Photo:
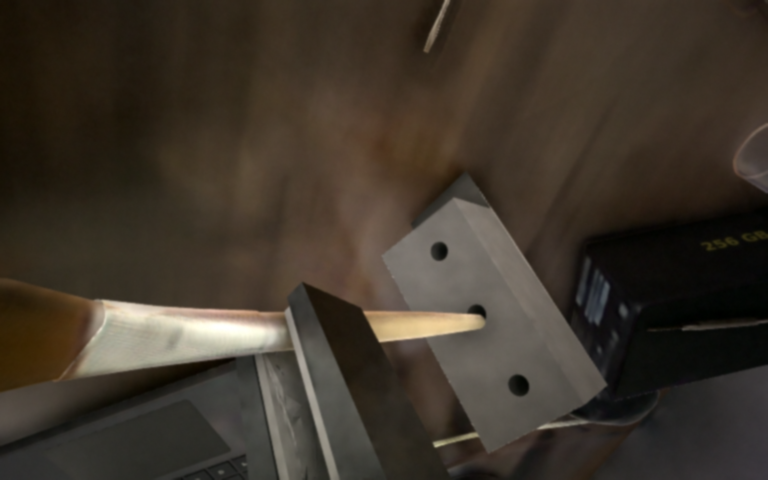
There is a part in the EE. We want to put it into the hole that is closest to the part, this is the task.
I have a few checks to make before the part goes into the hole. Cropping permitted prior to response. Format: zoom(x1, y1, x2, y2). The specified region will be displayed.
zoom(430, 280, 530, 380)
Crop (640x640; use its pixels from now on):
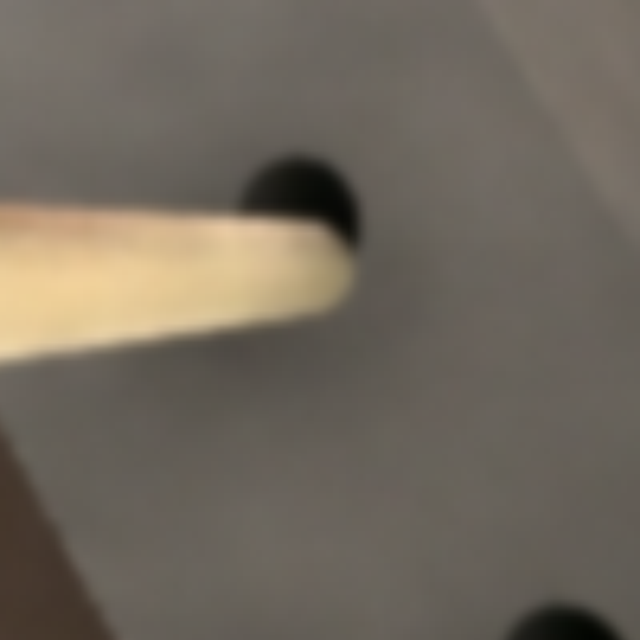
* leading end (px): (320, 266)
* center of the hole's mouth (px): (298, 222)
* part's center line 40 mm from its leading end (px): (77, 279)
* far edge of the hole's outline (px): (239, 230)
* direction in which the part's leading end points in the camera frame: [0.47, 0.12, 0.87]
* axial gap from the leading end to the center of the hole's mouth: 6.8 mm
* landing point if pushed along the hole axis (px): (363, 259)

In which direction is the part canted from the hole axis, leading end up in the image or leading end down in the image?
down

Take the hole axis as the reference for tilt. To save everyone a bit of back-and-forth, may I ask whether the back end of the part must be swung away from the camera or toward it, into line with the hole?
Away

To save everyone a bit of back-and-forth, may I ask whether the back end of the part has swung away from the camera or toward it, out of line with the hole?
Toward

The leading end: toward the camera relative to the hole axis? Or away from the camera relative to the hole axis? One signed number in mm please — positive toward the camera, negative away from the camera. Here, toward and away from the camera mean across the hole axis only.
3.9

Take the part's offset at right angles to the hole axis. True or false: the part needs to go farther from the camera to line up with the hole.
True
